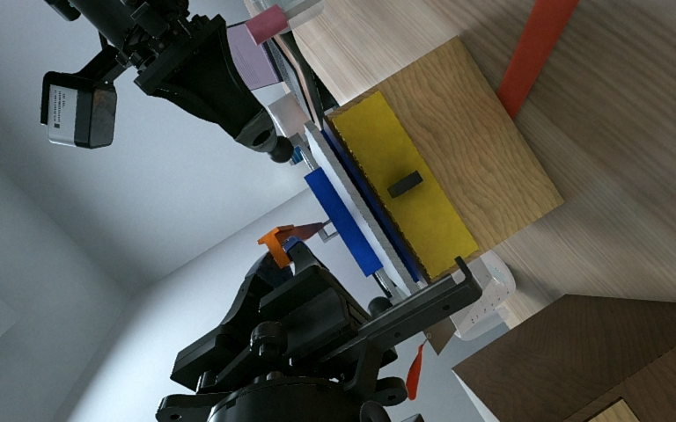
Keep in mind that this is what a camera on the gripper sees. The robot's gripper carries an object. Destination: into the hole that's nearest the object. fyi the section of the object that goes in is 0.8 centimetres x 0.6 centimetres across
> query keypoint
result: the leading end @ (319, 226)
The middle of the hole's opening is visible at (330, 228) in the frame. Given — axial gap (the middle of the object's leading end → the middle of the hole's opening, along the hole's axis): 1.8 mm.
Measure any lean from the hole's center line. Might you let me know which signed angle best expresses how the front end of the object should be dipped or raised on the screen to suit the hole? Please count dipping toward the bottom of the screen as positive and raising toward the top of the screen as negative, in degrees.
+2.6°
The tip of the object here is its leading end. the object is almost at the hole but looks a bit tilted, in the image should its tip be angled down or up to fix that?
its tip should be angled down.
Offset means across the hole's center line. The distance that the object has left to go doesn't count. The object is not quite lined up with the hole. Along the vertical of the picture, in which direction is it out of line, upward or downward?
Upward
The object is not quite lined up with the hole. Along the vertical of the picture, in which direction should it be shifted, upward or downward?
Downward
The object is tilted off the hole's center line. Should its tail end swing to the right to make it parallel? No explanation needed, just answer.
Yes
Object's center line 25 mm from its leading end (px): (310, 228)
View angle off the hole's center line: 1.3°
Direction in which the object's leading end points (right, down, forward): [0.24, -0.02, 0.97]
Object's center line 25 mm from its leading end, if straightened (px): (318, 227)
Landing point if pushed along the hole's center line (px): (319, 226)
